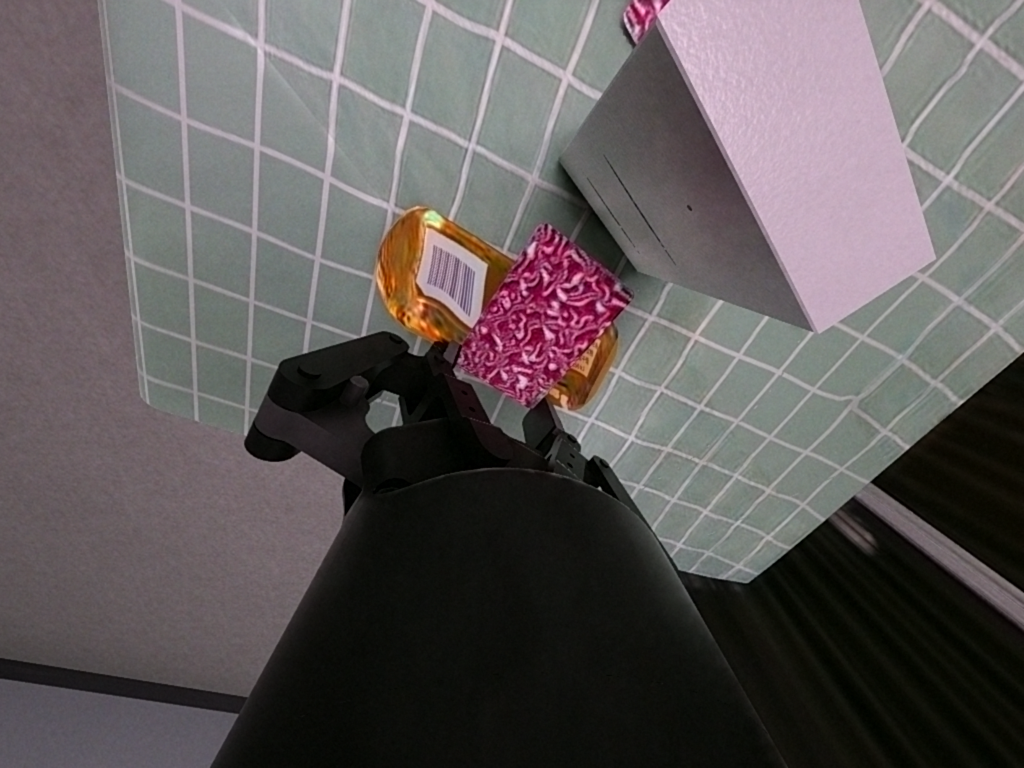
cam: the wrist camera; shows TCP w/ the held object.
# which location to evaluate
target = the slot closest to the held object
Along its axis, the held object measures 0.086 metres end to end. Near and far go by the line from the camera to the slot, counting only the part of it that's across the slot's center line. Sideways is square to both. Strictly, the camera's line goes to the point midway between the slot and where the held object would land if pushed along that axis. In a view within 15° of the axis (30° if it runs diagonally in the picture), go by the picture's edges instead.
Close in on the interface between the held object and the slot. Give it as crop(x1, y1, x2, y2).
crop(360, 70, 790, 500)
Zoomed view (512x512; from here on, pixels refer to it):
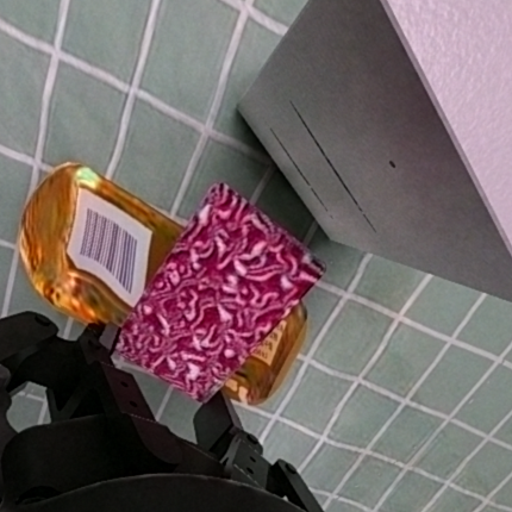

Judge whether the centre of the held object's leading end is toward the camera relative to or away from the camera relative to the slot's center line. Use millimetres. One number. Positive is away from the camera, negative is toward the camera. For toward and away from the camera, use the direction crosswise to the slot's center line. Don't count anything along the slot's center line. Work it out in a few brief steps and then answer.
Leading end at [276, 224], slot at [334, 170]
Gap along the axis ≈ 25.7 mm
Pushed straight in, it lands at [333, 172]
Its miss has a component of 1.7 px away from the camera
Scale that way ≈ 0.9 px/mm
Offset = 1.7 / 0.9 = 1.9 mm
Answer: +1.9

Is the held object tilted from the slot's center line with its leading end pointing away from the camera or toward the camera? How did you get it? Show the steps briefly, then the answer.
If it were straight, the held object would be seen about 83° from end-on
It's seen about 93° from end-on
Its rear end leans 93 - 83 = 10° away from the camera, so its leading end points toward the camera
Answer: toward

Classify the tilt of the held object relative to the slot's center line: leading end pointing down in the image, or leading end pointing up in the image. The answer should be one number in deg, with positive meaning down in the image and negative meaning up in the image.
-11

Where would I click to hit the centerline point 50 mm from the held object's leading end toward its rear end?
[201, 321]

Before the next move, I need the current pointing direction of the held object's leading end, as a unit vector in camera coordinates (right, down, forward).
[0.55, -0.69, -0.47]

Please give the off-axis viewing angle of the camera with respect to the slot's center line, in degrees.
74°

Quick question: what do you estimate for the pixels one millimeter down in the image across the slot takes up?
2.8

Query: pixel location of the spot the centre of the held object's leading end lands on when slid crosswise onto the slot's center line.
[276, 222]
